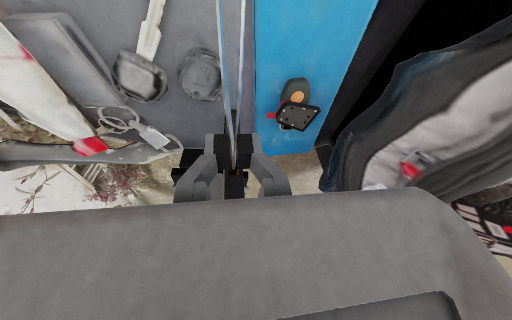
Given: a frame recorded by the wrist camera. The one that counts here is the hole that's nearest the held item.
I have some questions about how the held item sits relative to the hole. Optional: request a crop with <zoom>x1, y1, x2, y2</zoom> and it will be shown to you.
<zoom>170, 120, 270, 220</zoom>
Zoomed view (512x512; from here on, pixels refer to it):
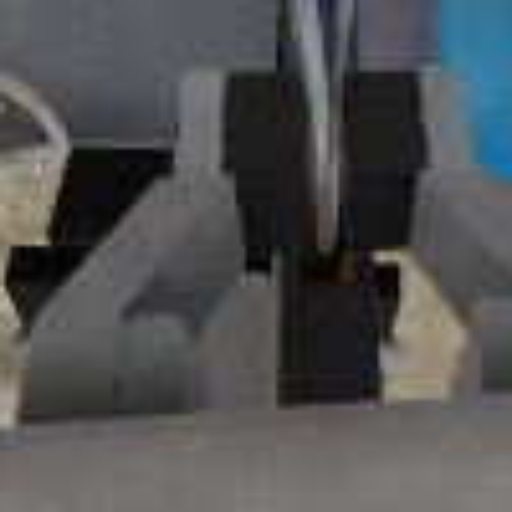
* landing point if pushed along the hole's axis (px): (328, 245)

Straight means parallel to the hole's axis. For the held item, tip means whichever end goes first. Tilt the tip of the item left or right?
Left
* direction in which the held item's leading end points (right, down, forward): [-0.10, 0.54, 0.84]
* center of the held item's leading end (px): (329, 239)

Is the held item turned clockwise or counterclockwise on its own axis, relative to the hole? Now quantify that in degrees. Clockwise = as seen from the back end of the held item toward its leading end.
Unclear from this view: somewhere between 36° clockwise and 7° clockwise. I'd look again from closer, or from another side.
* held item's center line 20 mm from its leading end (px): (327, 168)

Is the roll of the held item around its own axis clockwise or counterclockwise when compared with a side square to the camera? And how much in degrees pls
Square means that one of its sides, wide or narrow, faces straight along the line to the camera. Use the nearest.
Can't tell exactly from this view: somewhere between 28° clockwise and 1° counterclockwise. A closer look or another angle would help.

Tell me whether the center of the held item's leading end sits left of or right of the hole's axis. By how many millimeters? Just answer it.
0 mm

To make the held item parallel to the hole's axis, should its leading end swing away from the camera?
no

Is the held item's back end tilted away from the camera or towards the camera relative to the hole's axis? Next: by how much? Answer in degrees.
5° towards
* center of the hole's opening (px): (327, 244)
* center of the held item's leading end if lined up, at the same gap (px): (328, 238)

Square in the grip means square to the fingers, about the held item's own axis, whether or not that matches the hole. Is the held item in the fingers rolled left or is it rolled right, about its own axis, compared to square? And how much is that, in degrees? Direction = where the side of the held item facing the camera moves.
Hard to tell from this view: somewhere between 33° left and 4° left. I'd look again from closer, or from another side.
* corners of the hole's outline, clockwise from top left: (300, 209), (351, 210), (355, 281), (301, 280)
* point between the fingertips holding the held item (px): (323, 94)
